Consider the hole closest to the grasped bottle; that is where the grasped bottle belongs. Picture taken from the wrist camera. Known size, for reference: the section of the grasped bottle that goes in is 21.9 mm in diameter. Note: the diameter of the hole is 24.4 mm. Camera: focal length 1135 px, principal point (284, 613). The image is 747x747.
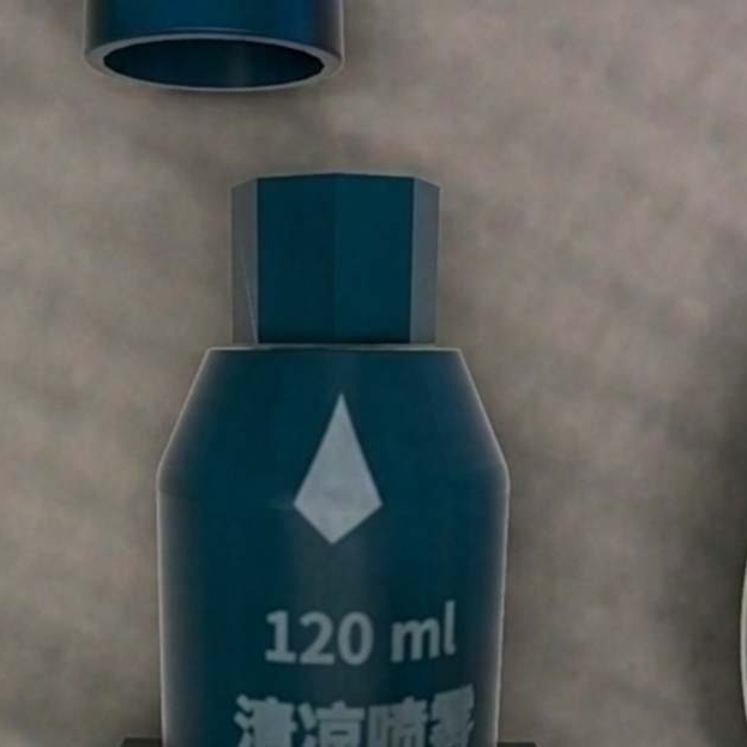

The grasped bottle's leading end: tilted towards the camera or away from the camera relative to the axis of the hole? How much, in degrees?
0°

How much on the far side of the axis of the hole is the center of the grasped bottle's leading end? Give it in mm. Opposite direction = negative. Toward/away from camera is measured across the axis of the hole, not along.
-2.8
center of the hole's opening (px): (214, 65)
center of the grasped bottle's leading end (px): (335, 187)
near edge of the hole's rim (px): (208, 38)
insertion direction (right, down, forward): [0.01, -0.97, -0.24]
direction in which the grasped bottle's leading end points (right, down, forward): [0.00, -0.97, -0.24]
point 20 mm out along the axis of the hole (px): (215, 250)
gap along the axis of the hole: 13.1 mm
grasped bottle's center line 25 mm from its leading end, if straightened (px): (330, 410)
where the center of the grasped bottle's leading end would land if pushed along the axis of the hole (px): (337, 61)
